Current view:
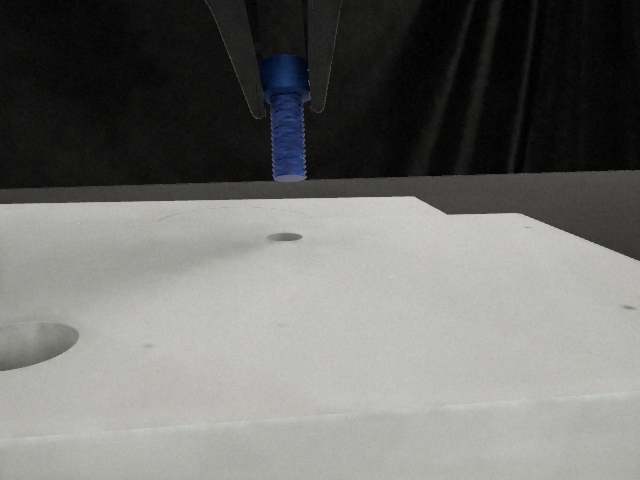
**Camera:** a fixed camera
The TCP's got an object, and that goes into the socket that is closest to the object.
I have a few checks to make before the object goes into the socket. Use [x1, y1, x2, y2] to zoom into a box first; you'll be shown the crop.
[150, 40, 410, 300]
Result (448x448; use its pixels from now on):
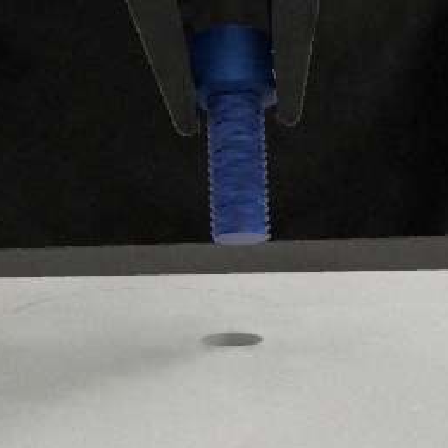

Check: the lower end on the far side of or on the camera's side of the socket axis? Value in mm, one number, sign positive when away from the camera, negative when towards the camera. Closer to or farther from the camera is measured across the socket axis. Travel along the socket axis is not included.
-4.6

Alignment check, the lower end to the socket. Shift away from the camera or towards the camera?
Away

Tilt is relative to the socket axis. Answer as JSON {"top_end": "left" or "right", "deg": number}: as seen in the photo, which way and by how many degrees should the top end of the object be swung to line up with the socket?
{"top_end": "right", "deg": 2}

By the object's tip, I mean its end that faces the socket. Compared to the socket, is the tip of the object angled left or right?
Right.

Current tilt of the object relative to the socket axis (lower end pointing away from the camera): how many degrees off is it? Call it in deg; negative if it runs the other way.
-21

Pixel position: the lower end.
(240, 239)

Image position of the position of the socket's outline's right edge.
(263, 338)

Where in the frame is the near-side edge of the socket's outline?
(231, 346)

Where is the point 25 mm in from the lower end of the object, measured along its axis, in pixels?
(233, 65)

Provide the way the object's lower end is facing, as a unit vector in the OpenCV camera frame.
[0.05, 0.99, -0.12]

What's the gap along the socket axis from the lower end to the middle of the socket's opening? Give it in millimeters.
15.2 mm

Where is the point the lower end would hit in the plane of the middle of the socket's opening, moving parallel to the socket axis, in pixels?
(241, 346)

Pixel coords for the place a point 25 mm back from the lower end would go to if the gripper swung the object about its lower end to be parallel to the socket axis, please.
(239, 49)

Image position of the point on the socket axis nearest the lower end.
(231, 234)
